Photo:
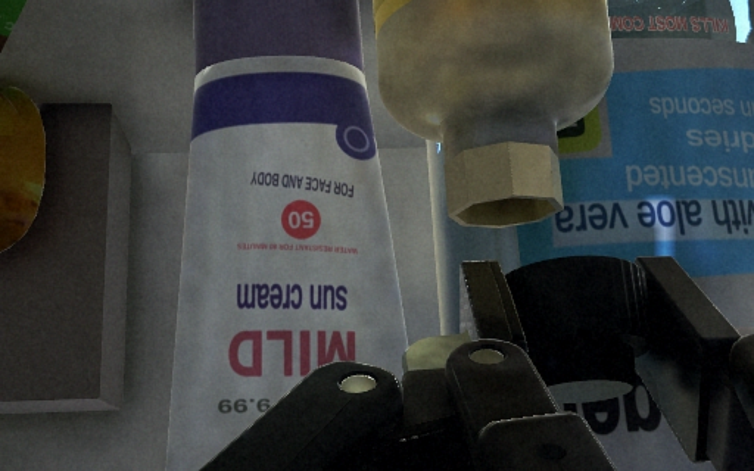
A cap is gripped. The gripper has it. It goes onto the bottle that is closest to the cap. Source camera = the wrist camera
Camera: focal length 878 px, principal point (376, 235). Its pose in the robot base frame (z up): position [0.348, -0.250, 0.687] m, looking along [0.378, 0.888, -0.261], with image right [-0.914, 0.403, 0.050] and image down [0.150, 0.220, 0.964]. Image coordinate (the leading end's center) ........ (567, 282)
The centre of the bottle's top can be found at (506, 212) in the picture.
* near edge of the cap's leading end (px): (567, 255)
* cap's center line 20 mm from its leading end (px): (581, 389)
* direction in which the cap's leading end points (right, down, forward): [-0.04, -0.92, 0.40]
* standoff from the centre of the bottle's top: 15 mm
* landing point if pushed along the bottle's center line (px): (559, 206)
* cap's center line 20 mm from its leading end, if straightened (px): (579, 391)
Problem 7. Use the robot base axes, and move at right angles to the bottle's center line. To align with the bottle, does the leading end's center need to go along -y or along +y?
-y
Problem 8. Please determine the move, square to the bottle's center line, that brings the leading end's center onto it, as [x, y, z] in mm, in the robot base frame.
[9.9, -1.7, 0.0]
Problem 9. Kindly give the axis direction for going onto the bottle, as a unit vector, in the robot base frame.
[0.00, 0.00, -1.00]
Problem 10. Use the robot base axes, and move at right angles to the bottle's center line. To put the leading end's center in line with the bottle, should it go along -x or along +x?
+x
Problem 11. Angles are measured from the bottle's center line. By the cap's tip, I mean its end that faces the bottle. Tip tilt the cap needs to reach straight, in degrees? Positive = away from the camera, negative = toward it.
-8°
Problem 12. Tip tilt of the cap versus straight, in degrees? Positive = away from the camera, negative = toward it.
+8°
